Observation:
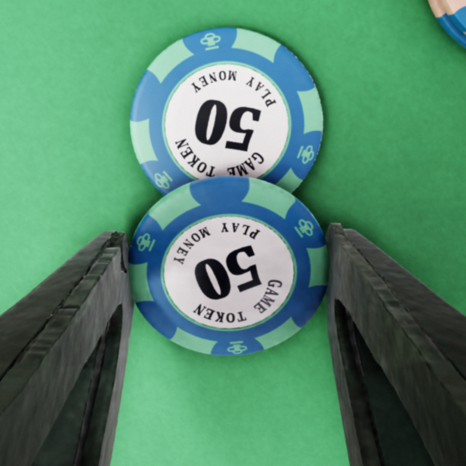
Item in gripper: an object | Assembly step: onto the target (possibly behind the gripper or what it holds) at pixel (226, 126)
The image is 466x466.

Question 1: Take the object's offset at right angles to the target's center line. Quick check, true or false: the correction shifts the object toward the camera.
True

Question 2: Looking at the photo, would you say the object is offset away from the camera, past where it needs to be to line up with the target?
Yes

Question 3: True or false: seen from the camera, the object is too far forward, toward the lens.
False

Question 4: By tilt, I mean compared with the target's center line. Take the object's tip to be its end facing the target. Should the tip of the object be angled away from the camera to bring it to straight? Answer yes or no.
yes

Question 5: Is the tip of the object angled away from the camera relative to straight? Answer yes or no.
no
